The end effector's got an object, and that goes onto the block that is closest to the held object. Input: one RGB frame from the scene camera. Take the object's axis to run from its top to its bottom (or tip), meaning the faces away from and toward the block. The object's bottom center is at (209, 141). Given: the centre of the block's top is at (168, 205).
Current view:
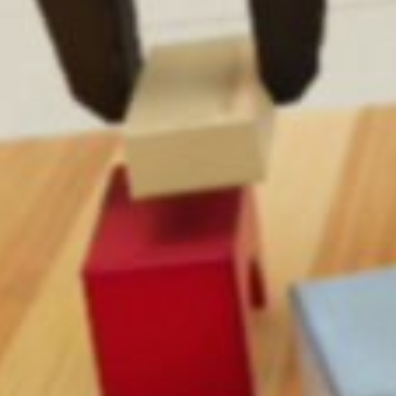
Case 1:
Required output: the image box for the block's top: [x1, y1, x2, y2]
[77, 147, 250, 269]

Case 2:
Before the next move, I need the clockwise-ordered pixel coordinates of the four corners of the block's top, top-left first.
(109, 163), (250, 147), (234, 252), (77, 269)

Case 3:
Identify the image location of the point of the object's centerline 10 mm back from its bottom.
(201, 93)

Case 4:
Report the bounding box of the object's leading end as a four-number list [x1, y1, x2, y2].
[131, 89, 280, 200]

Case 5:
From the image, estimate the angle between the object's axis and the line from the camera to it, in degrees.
73

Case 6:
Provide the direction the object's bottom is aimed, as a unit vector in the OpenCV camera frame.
[0.16, 0.96, 0.23]

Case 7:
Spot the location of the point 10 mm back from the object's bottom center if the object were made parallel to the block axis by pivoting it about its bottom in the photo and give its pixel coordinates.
(202, 93)

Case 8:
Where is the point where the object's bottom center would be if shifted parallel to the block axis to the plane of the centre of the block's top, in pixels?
(217, 193)

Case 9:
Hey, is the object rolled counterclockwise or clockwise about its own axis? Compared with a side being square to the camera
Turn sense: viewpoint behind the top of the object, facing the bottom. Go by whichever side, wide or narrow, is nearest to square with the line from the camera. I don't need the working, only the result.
Clockwise

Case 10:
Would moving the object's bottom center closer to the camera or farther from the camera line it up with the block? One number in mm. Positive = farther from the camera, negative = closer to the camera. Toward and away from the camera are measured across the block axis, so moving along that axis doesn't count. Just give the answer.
-2.9

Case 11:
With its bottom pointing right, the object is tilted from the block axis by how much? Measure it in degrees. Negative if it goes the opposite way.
1

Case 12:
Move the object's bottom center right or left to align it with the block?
Left

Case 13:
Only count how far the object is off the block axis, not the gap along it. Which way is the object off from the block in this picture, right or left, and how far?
Right, 9.8 mm

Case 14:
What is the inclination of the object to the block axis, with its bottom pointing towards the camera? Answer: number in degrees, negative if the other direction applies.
1
